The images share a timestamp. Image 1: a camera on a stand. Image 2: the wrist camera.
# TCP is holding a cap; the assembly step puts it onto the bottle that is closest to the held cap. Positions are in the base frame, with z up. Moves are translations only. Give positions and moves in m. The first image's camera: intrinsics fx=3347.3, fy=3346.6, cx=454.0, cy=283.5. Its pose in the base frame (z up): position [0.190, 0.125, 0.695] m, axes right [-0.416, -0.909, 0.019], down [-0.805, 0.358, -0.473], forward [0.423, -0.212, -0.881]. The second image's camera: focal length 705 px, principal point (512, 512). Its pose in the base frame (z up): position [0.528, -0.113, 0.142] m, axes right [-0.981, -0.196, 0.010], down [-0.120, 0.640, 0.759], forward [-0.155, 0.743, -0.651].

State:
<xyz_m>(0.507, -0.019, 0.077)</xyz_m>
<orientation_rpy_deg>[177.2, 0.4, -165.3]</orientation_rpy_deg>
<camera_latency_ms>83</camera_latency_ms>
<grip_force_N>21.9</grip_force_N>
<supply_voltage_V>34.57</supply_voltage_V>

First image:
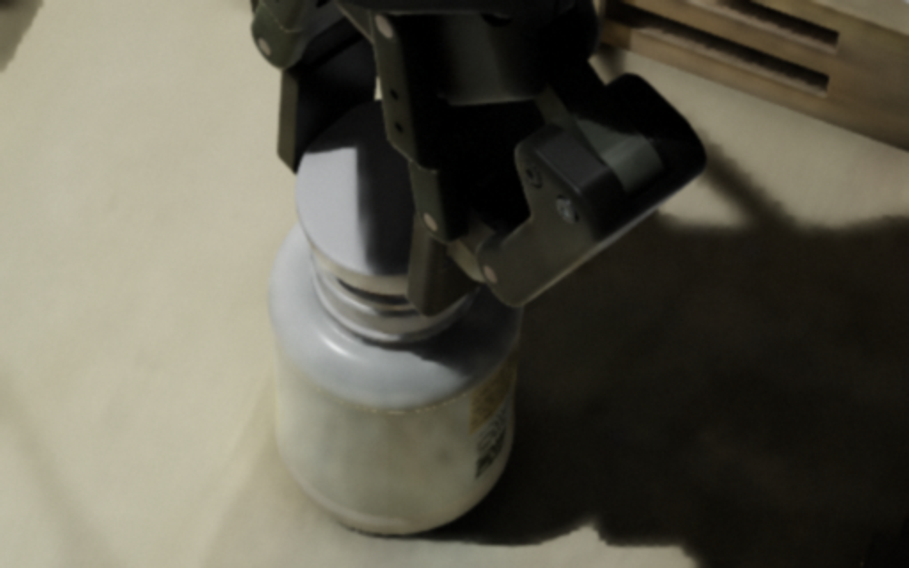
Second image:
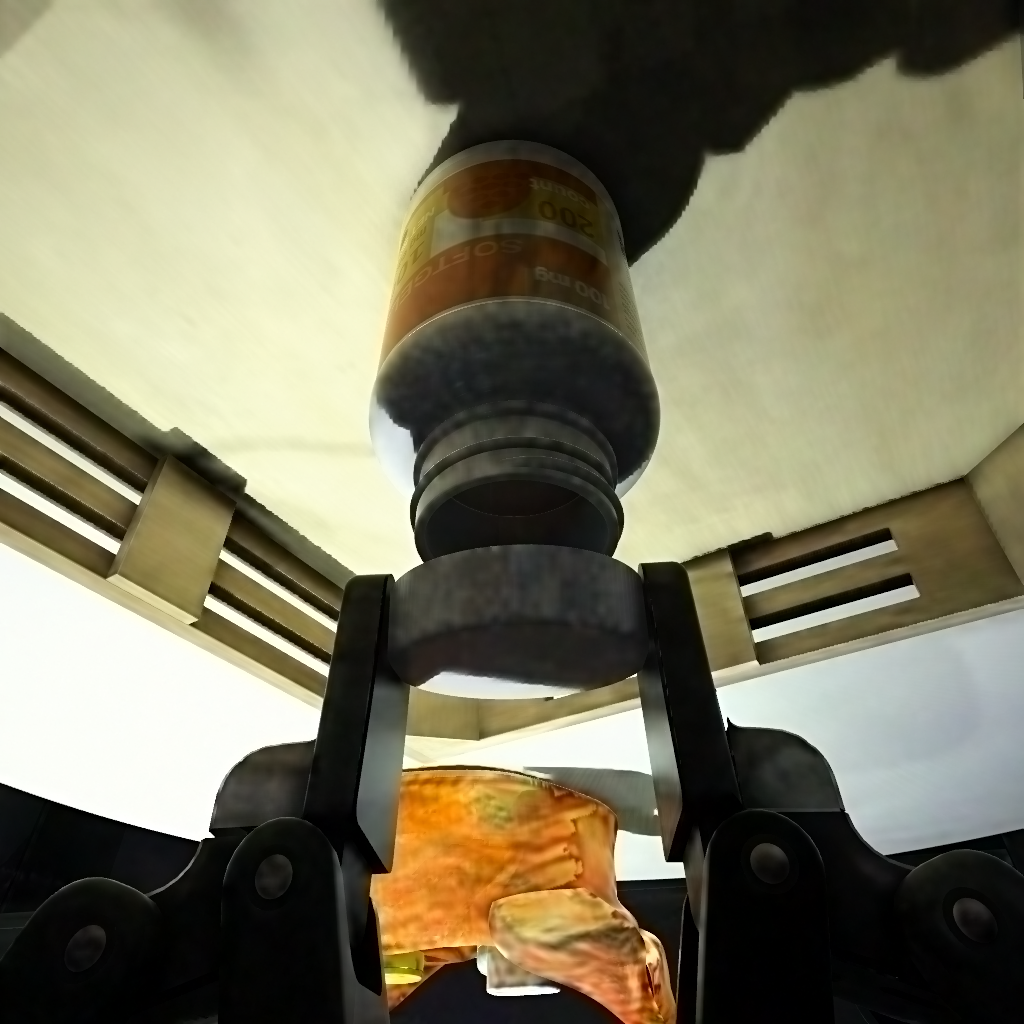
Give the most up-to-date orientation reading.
[177.2, 0.4, -165.3]
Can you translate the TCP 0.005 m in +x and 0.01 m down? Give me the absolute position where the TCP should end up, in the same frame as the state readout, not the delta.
(0.512, -0.019, 0.067)
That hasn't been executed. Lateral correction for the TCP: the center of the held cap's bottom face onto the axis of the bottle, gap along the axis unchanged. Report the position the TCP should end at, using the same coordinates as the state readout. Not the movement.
(0.507, -0.019, 0.077)
